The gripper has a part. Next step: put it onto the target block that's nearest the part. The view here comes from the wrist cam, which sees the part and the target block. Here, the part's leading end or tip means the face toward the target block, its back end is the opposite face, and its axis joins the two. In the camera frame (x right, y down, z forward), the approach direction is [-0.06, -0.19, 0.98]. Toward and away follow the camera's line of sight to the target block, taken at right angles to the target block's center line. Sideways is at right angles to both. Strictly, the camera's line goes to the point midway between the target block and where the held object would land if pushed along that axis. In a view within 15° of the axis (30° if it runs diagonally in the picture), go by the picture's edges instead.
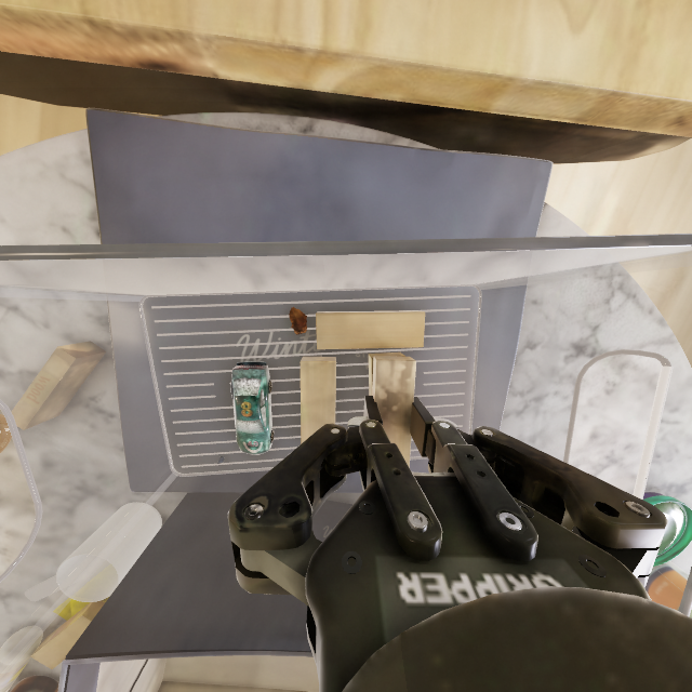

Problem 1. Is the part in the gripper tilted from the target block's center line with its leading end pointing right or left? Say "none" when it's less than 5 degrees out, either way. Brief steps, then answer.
Leading end at [389, 408]
10 mm back along its center line: [392, 414]
If it were straight, that would be at [392, 414]
The difference has a component of 0.2 px left
At about 1.5 px/mm, that's 0.2 / 1.5 = 0.1 mm
Its back end leans asin(0.1 / 10) = 1° that way, so its leading end points right
Answer: none
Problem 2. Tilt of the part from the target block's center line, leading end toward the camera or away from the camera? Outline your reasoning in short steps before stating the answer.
Leading end at [389, 408]
10 mm back along its center line: [392, 414]
If it were straight, that would be at [392, 414]
The difference has a component of 0.9 px toward the camera
At about 1.37 px/mm, that's 0.9 / 1.37 = 0.7 mm
Its back end leans asin(0.7 / 10) = 4° that way, so its leading end points away from the camera
Answer: Away
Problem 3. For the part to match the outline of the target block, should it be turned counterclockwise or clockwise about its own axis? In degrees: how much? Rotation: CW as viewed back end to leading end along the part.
4 degrees counterclockwise
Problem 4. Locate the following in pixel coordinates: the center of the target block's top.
[389, 406]
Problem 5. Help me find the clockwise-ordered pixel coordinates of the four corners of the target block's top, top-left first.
[370, 357], [407, 355], [405, 451], [372, 454]
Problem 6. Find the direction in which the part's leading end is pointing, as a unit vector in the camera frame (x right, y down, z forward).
[-0.02, -0.13, 0.99]
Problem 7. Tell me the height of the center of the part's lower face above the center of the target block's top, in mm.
6.4
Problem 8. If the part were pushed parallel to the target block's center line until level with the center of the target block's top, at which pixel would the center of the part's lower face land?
[387, 404]
